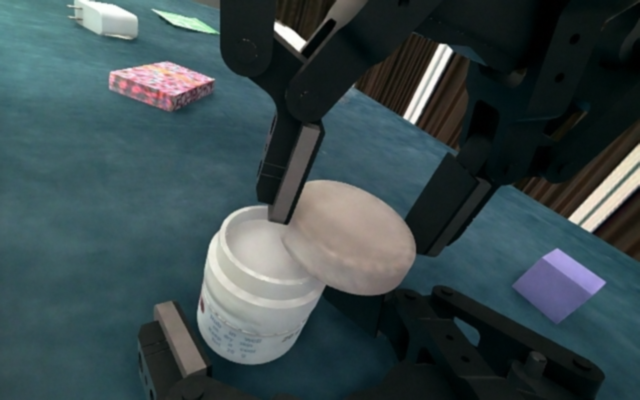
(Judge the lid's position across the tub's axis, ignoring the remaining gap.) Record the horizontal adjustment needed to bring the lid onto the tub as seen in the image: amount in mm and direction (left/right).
24.0 mm left

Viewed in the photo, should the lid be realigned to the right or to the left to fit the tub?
Left

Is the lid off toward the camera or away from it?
away

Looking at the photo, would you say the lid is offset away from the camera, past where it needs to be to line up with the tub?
Yes
